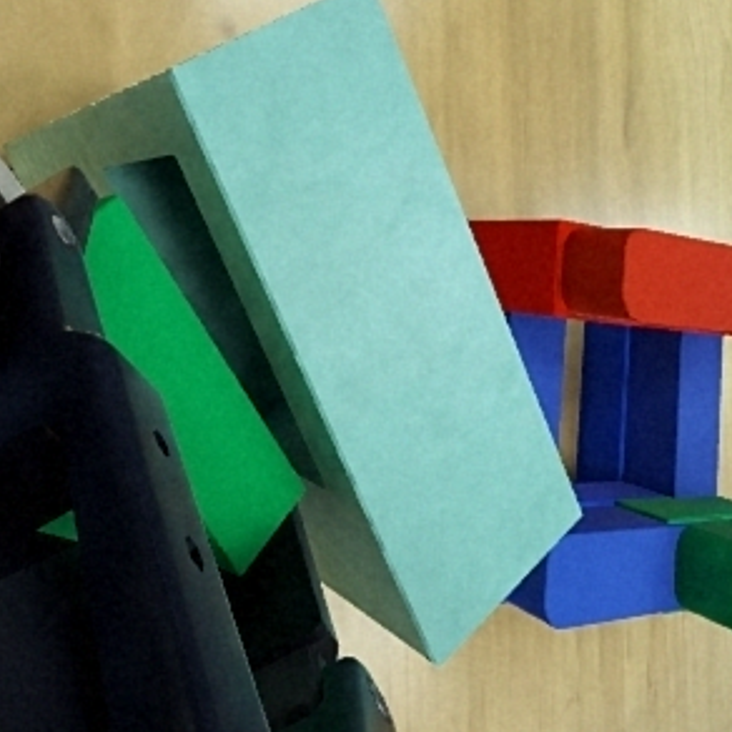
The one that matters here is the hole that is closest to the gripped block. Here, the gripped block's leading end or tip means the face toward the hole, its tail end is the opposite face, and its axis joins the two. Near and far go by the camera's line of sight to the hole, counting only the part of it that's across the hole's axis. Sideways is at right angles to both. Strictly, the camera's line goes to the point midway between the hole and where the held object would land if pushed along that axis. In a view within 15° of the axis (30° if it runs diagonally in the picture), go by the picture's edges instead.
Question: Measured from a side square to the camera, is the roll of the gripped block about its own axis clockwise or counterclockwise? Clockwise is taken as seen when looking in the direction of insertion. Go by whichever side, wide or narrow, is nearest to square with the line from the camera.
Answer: clockwise
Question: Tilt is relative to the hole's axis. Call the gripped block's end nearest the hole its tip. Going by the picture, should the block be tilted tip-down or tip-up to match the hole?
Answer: tip-down
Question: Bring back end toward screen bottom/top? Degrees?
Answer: Toward screen top, 10°
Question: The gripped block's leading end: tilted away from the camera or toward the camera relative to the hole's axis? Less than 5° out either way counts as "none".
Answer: away
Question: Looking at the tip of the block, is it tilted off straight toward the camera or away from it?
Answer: Away
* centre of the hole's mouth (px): [206, 317]
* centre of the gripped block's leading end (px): [167, 346]
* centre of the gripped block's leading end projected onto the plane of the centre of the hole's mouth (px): [211, 317]
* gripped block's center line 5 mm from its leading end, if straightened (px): [145, 360]
